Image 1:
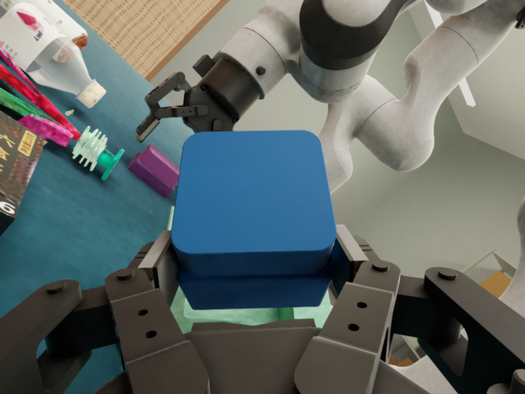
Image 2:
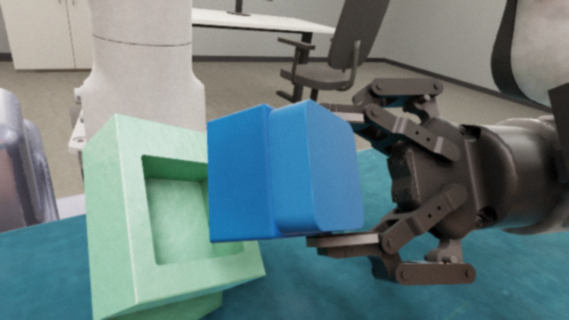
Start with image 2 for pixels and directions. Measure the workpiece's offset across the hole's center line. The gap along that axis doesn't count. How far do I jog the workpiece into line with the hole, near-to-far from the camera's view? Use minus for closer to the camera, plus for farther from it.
-7.6 mm
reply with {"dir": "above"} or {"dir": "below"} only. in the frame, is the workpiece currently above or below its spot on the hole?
{"dir": "below"}
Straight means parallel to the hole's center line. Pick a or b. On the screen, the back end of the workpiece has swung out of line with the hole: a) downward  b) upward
a
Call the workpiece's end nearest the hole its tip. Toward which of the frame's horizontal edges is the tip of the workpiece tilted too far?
Toward the top edge
